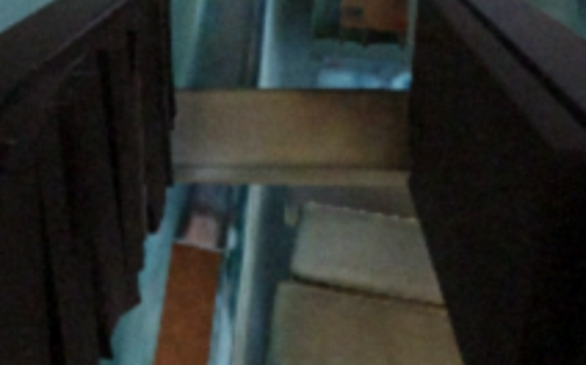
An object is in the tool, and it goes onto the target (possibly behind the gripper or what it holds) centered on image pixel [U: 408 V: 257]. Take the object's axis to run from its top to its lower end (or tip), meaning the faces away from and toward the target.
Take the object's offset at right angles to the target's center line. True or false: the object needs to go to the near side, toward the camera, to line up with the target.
True

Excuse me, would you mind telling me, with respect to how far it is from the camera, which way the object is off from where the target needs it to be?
Too far from the camera
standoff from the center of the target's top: 7.3 mm
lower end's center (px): (290, 144)
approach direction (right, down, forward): [0.03, 0.51, 0.86]
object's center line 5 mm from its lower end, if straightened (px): (290, 130)

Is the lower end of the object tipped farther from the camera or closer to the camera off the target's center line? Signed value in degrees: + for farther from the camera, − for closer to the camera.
0
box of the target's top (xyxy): [286, 198, 530, 322]

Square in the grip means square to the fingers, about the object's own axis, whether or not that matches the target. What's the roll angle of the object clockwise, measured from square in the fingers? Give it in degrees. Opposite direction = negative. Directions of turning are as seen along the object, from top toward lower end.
-1
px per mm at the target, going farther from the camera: 7.0

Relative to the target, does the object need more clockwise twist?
Yes.
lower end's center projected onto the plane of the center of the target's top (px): (290, 163)
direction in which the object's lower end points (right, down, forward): [0.03, 0.51, 0.86]
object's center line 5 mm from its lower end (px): (290, 130)

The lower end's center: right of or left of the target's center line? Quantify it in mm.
left, 20.2 mm
